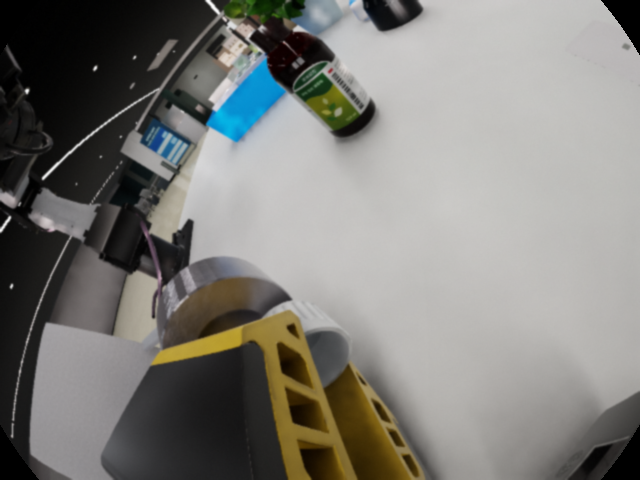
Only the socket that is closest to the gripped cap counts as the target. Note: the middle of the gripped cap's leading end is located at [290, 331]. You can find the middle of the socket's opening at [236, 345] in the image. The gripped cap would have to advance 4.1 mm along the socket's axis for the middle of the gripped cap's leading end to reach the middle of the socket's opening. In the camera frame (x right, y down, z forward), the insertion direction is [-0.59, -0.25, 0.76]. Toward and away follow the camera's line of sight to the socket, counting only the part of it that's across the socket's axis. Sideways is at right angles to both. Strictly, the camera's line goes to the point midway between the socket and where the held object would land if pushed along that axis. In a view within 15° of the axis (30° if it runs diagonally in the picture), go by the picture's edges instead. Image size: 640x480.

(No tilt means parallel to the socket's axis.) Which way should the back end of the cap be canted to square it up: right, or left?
It should be canted right.
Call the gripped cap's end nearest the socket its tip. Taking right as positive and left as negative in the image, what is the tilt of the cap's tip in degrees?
7°
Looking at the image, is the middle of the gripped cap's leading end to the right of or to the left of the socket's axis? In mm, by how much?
19.2 mm right
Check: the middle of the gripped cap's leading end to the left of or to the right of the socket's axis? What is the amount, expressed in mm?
19.2 mm right
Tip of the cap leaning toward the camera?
No
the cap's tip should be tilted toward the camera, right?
yes
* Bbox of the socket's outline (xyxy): [195, 309, 273, 376]
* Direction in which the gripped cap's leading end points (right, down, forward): [-0.47, -0.25, 0.85]
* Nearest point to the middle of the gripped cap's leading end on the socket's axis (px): [240, 351]
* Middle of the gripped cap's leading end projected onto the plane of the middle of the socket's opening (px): [284, 326]
